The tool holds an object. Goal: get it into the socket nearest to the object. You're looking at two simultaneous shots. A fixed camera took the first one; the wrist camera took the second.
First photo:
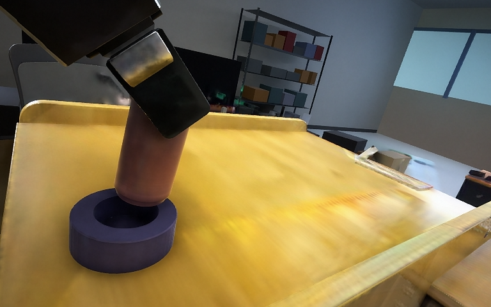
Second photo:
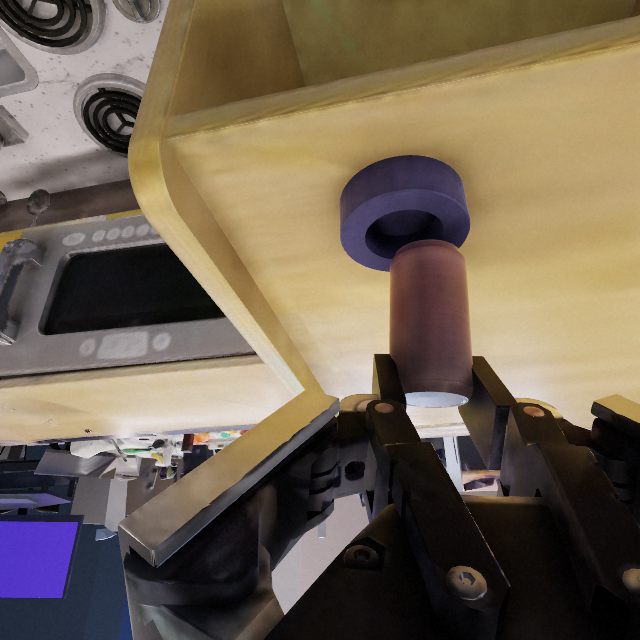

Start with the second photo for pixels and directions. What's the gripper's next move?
Tilt the object's rear end 5 degrees to the right and 5 degrees toward the viewer, pivoting on its leading end. Move the object 0.007 m to the left and 0.009 m toward the viewer. Then slide it straight in.
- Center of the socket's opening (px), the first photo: (127, 210)
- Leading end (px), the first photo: (141, 193)
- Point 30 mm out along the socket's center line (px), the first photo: (132, 151)
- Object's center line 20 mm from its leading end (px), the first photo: (150, 158)
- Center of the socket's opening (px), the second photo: (404, 236)
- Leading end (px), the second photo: (427, 256)
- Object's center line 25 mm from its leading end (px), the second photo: (428, 318)
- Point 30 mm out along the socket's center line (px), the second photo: (411, 307)
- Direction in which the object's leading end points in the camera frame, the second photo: [0.06, -0.92, 0.38]
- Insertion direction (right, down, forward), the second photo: [0.00, -0.88, 0.48]
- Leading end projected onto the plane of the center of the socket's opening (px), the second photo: (426, 247)
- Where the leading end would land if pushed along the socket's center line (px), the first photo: (141, 200)
